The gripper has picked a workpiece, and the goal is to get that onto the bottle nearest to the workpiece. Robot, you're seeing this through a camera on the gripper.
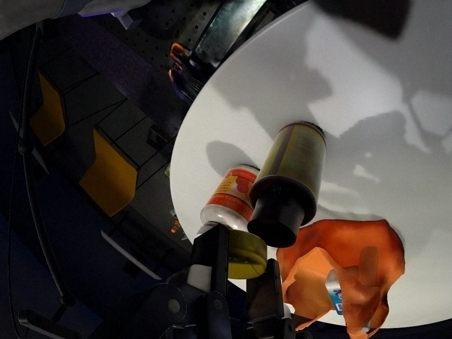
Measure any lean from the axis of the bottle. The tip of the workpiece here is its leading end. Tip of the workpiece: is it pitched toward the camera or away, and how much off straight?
Away, 3°
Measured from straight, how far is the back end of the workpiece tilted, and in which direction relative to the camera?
3°, toward the camera
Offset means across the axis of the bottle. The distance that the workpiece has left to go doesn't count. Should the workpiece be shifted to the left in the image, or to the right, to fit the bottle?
It should be shifted to the right.
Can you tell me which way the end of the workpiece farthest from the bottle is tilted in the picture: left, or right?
Right
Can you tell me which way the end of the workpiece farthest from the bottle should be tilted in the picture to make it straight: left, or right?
Left
